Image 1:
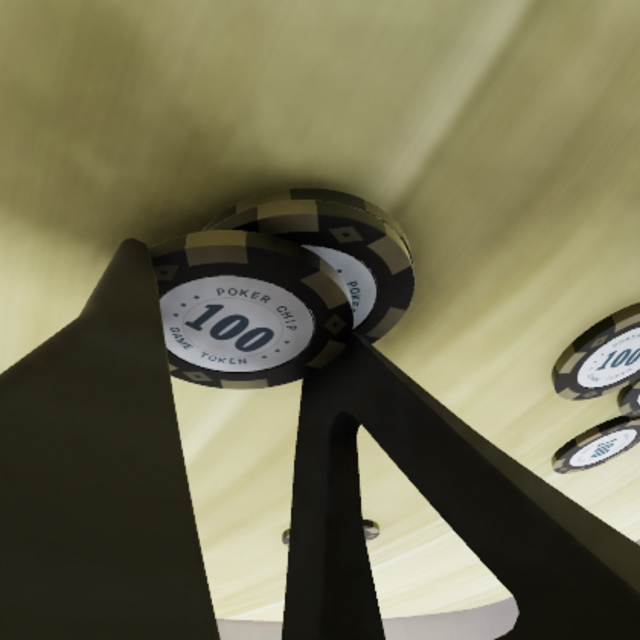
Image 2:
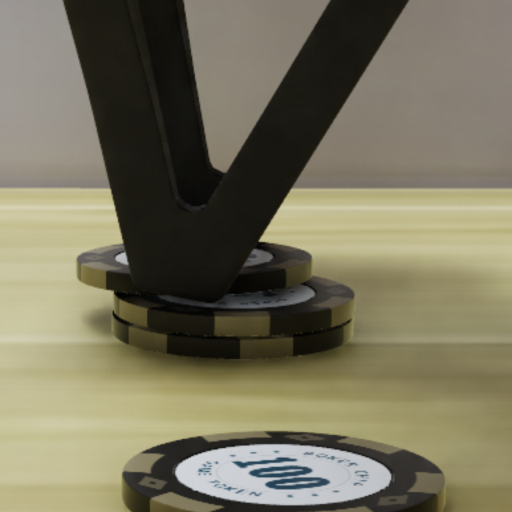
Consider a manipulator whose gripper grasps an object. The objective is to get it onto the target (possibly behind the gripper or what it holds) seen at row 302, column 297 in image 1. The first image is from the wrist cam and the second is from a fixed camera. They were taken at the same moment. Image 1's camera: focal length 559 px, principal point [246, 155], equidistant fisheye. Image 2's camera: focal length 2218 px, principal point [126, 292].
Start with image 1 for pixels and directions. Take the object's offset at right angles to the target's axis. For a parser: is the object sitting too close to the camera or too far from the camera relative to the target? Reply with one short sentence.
It is too far from the camera.

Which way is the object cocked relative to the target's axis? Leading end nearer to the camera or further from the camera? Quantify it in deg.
0°

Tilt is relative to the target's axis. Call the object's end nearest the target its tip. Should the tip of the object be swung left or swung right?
It should be swung left.

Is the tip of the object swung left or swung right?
It's swung right.

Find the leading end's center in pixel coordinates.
[233, 314]

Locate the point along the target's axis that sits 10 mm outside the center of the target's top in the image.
[301, 350]

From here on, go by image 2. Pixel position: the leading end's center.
[194, 275]

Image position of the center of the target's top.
[233, 291]

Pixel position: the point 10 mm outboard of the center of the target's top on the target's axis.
[234, 231]

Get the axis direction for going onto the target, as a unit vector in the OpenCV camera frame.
[0.00, 0.98, 0.20]

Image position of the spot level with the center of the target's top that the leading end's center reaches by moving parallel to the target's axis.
[194, 280]

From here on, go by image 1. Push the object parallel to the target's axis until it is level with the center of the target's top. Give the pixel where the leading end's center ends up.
[233, 310]
